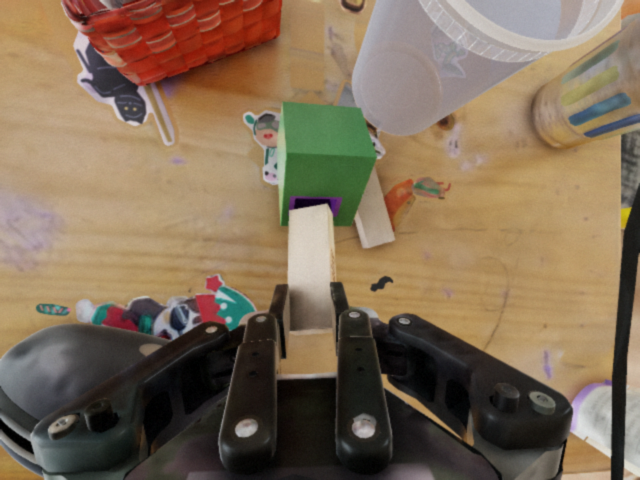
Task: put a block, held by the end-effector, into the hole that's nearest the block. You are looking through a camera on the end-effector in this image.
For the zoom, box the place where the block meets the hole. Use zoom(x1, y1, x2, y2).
zoom(220, 170, 410, 360)
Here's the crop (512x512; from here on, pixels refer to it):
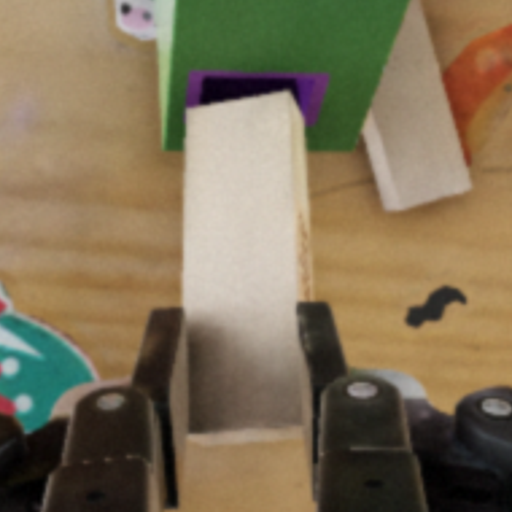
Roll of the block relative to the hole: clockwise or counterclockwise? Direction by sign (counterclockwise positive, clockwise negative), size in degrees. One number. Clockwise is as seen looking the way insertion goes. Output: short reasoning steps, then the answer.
Across its leading end, its midline runs from (195, 122) to (297, 104)
Matched to the hole, that would run from (192, 110) to (298, 116)
So it's rolled about 25° counterclockwise
Answer: 25
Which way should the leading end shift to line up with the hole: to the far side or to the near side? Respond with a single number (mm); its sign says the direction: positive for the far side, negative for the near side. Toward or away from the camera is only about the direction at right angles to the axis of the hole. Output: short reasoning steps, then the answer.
Leading end at (245, 113), hole at (255, 99)
Gap along the axis ≈ 4.3 mm
Pushed straight in, it lands at (244, 99)
Its miss has a component of 1.1 px to the near side
Scale that way ≈ 2.77 px/mm
Offset = 1.1 / 2.77 = 0.4 mm
Answer: 0.4
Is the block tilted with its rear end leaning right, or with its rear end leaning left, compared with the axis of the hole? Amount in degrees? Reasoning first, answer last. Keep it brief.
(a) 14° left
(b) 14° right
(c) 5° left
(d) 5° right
Leading end at (245, 113)
50 mm back along its center line: (249, 317)
If it were straight, that would be at (269, 301)
The difference has a component of 22.8 px left
At about 4.87 px/mm, that's 22.8 / 4.87 = 4.7 mm
Its rear end leans asin(4.7 / 50) = 5° that way, so its leading end points right
Answer: c
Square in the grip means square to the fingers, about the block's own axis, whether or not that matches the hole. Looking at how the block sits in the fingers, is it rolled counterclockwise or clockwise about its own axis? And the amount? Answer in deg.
Counterclockwise, 17°
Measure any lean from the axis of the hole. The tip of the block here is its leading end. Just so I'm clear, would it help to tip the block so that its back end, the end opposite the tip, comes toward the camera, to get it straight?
Yes
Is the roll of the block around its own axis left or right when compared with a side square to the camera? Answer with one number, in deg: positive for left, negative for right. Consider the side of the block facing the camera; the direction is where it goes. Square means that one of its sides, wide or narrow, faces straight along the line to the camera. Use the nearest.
17
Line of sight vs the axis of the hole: 49°
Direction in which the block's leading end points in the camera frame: [-0.03, -0.90, 0.44]
